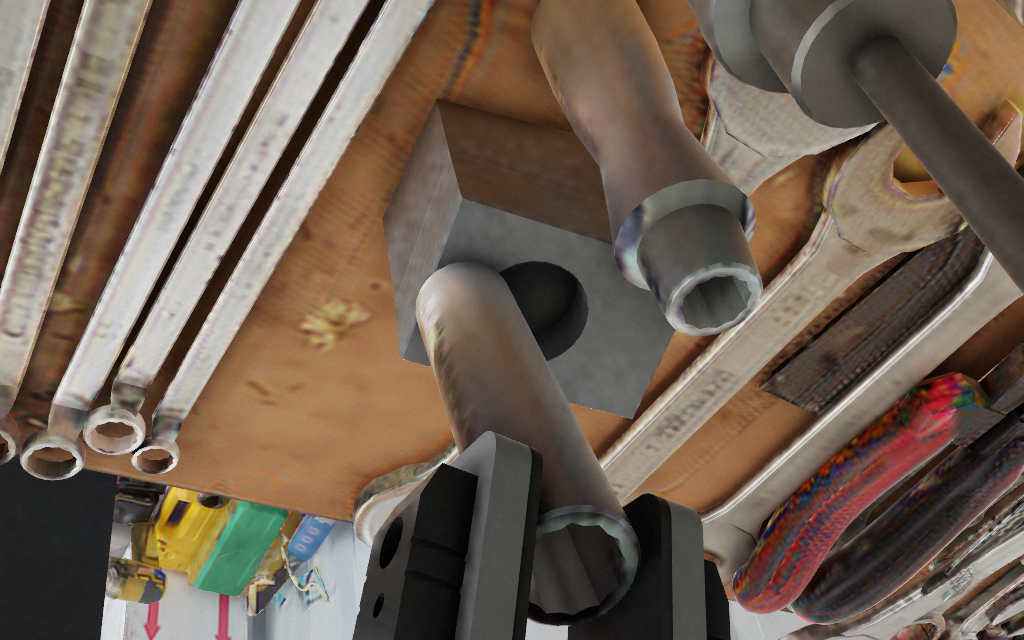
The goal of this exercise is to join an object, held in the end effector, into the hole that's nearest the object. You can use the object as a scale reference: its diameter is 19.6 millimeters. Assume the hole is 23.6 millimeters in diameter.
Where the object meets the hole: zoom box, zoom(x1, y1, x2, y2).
zoom(290, 140, 720, 570)
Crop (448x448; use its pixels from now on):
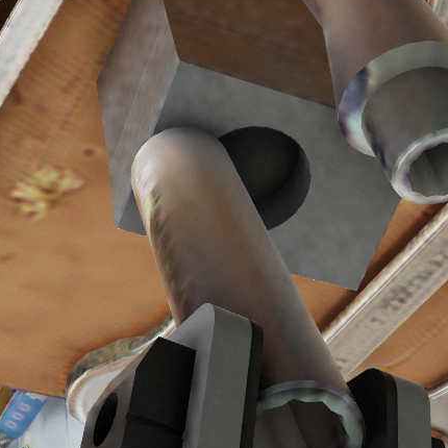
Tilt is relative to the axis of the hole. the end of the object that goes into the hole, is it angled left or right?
left
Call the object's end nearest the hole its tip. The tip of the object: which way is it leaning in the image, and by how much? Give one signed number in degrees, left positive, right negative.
4°
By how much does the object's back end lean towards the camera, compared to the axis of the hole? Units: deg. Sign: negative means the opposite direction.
3
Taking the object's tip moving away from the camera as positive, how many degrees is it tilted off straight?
3°
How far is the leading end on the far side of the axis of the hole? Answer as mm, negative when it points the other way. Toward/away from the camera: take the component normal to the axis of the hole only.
-6.3
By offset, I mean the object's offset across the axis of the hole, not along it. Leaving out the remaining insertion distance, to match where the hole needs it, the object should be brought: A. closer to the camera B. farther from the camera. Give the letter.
B
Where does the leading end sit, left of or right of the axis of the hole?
Left
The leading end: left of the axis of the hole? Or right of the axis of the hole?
Left
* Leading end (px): [181, 174]
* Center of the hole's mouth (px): [251, 181]
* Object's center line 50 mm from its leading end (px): [232, 298]
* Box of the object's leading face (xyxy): [130, 126, 231, 221]
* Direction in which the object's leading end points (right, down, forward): [-0.20, -0.38, 0.90]
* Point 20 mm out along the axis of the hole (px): [268, 231]
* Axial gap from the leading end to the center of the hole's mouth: 1.5 mm
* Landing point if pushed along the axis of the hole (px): [180, 171]
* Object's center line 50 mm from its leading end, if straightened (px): [213, 320]
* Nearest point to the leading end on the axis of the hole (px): [253, 184]
